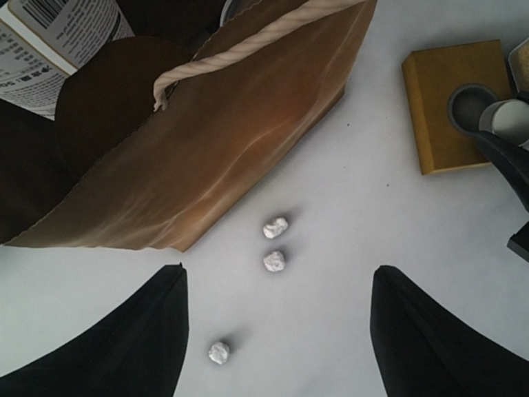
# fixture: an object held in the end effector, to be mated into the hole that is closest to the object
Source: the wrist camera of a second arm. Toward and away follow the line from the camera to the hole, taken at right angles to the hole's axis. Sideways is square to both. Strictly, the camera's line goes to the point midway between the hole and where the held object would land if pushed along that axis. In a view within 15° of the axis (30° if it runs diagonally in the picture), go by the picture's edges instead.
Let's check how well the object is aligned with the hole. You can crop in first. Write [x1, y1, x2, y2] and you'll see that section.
[379, 50, 529, 200]
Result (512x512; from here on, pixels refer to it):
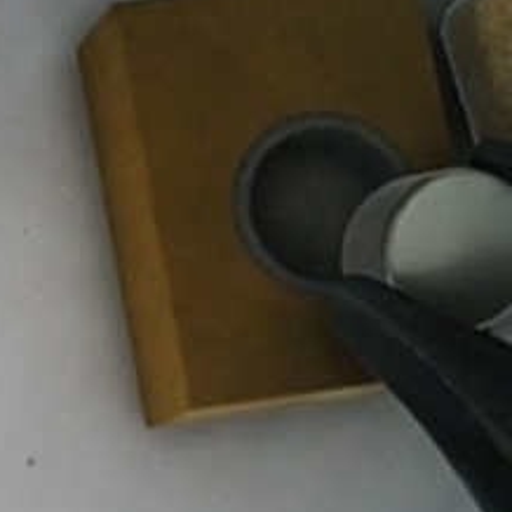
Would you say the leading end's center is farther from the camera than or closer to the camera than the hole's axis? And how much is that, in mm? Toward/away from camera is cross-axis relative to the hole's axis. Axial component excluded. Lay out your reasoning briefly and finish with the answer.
Leading end at (416, 257), hole at (327, 204)
Gap along the axis ≈ 6.9 mm
Pushed straight in, it lands at (401, 265)
Its miss has a component of 31.5 px farther from the camera
Scale that way ≈ 3.86 px/mm
Offset = 31.5 / 3.86 = 8.2 mm
So: 8.2 mm farther
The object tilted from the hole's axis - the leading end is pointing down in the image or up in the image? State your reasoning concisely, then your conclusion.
Leading end at (416, 257)
10 mm back along its center line: (443, 253)
If it were straight, that would be at (439, 246)
The difference has a component of 8.6 px down in the image
At about 4.22 px/mm, that's 8.6 / 4.22 = 2.0 mm
Its back end leans asin(2.0 / 10) = 12° that way, so its leading end points up in the image
So: up
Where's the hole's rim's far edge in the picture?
(394, 167)
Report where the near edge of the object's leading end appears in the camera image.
(348, 295)
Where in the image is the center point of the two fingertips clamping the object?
(407, 228)
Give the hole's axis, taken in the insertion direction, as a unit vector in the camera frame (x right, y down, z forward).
[-0.01, 0.10, 0.99]
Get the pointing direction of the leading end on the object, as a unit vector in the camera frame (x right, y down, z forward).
[-0.11, -0.08, 0.99]
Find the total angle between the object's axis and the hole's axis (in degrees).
12
